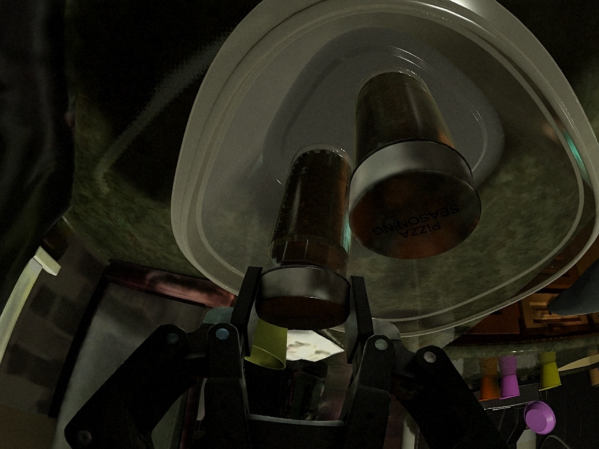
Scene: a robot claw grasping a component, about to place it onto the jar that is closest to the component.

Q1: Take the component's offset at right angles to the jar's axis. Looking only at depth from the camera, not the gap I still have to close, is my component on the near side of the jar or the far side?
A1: It's on the far side.
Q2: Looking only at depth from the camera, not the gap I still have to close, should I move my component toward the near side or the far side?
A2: Toward the near side.
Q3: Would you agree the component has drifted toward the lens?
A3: No
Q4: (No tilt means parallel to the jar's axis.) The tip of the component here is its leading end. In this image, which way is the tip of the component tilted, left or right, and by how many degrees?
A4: Left, 4.5 degrees
